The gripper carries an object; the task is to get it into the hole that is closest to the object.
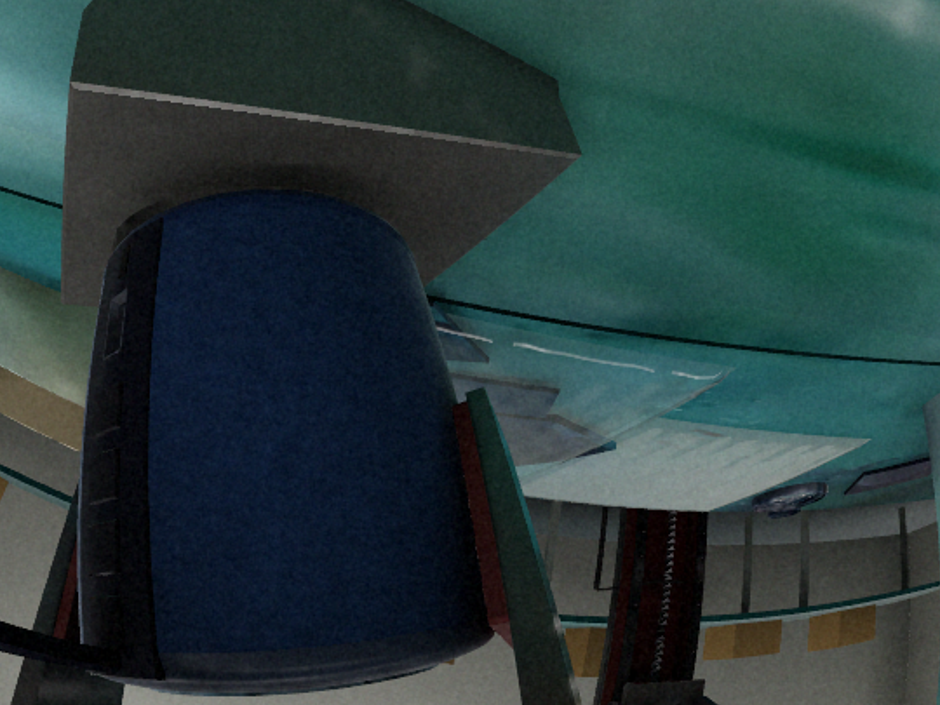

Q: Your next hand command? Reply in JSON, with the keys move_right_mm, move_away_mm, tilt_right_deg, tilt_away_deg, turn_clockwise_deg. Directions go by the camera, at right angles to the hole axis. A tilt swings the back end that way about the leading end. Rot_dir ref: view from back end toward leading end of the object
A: {"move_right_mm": -2.9, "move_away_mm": 21.8, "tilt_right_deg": 0, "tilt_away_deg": 12, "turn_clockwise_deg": 0}
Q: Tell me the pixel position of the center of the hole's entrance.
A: [246, 254]
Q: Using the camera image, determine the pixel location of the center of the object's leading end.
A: [259, 290]
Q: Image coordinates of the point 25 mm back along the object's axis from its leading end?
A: [267, 384]
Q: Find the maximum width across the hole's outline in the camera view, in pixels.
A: 267
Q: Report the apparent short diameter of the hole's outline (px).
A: 115
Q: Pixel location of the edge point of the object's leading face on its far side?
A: [263, 359]
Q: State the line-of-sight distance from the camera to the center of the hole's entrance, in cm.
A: 17.7 cm
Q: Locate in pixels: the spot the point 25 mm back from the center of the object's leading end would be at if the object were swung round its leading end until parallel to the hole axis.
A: [267, 392]
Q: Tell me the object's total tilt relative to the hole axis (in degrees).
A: 12.1
